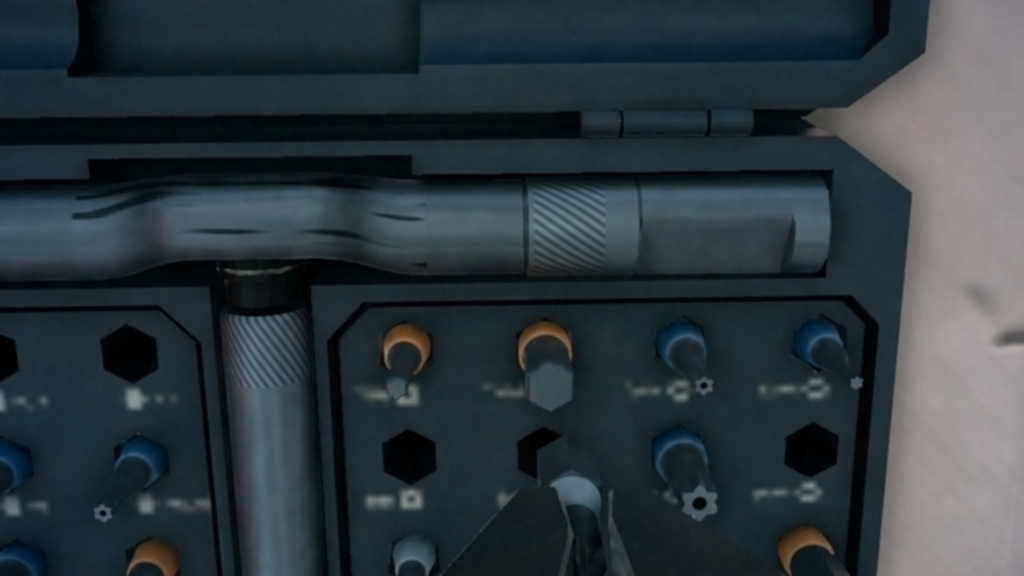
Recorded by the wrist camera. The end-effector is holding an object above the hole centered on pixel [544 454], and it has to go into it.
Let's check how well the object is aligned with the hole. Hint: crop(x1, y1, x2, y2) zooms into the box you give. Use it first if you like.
crop(380, 216, 740, 576)
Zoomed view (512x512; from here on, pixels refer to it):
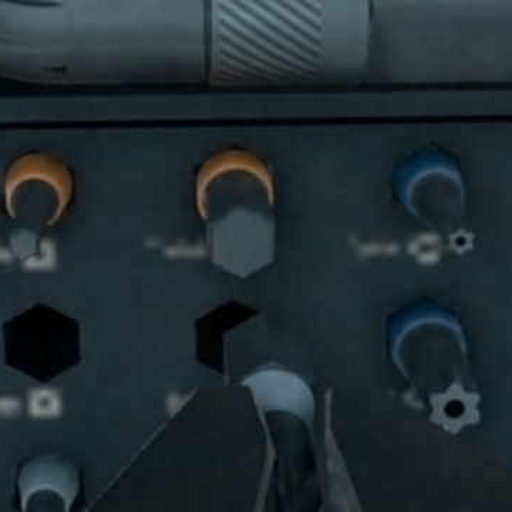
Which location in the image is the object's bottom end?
(263, 350)
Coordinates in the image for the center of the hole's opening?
(234, 339)
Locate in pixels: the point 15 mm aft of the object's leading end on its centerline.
(278, 443)
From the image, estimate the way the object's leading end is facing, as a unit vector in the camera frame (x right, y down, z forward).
[-0.02, -0.27, 0.96]
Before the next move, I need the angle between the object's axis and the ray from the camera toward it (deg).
26
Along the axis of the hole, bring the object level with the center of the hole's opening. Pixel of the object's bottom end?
(248, 262)
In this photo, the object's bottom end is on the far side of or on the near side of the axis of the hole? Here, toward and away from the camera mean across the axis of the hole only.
Near side
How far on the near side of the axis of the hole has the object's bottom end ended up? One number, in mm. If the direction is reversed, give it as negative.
7
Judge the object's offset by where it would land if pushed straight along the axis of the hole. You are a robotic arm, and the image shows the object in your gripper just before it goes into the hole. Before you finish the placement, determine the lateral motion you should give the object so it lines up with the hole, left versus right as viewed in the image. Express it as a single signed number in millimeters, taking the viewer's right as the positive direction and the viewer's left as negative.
-2 mm
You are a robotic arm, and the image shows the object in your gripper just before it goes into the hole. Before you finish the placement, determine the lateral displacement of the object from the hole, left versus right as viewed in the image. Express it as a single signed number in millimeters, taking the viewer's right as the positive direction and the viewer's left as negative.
+2 mm
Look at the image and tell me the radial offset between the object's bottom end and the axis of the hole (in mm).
8
